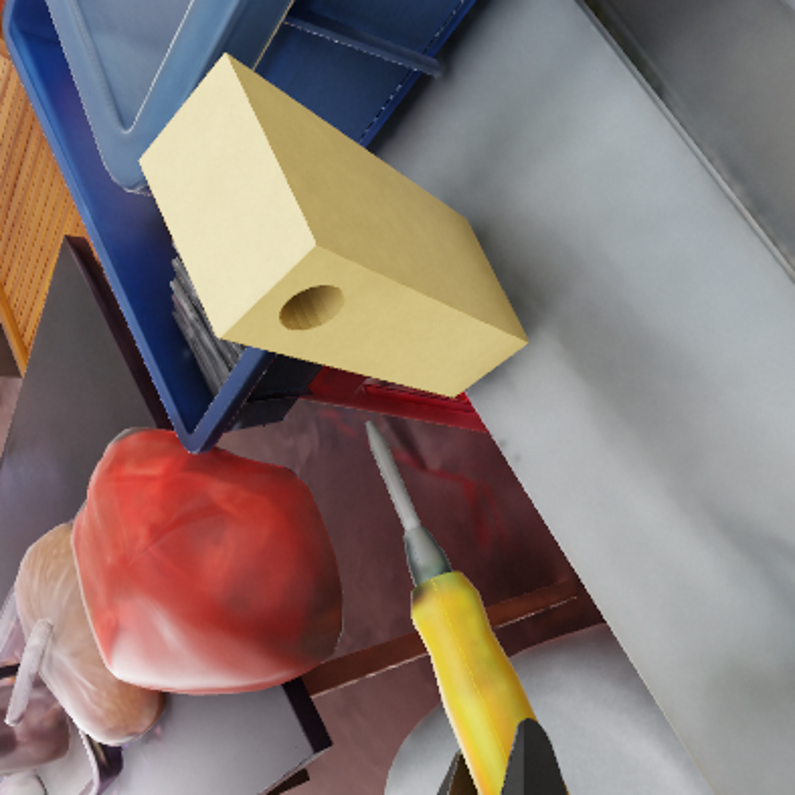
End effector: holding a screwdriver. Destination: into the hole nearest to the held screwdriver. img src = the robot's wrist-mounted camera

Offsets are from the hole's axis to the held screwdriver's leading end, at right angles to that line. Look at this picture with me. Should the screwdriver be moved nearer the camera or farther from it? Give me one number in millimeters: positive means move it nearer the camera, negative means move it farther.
+4.0 mm

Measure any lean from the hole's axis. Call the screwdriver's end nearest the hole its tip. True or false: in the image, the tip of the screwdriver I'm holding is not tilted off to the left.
True

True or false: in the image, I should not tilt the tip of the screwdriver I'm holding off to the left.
False

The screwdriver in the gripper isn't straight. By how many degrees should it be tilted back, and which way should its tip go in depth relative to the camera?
5°, tip toward the camera

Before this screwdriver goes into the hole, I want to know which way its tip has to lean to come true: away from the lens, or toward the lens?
Toward the lens

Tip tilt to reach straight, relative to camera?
5° toward the camera.
